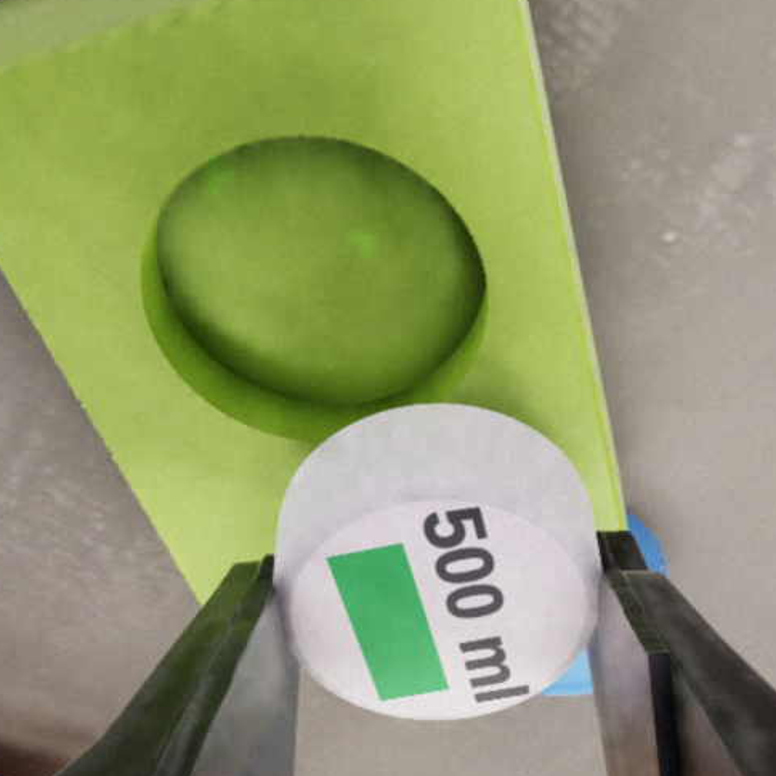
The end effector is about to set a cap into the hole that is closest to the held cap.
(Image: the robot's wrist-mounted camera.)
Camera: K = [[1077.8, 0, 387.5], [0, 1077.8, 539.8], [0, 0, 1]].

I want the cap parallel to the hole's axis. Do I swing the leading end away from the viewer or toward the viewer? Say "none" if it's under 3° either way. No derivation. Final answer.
Toward
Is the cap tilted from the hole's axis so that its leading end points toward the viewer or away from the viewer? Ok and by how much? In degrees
5° away
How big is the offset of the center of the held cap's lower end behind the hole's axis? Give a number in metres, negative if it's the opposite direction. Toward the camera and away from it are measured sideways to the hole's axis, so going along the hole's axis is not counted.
0.017
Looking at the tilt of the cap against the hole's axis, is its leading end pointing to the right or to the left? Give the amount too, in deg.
3° left
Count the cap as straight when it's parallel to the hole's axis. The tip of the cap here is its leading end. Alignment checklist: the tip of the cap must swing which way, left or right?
right
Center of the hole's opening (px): (313,306)
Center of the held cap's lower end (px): (434,536)
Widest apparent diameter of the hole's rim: 351 px
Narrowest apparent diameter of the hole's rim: 302 px
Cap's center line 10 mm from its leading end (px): (437,601)
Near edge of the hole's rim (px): (323,136)
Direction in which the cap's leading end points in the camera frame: [0.01, -0.63, 0.78]
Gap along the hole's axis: 0.014 m
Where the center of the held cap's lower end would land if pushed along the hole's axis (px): (438,452)
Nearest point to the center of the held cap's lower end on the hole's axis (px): (297,385)
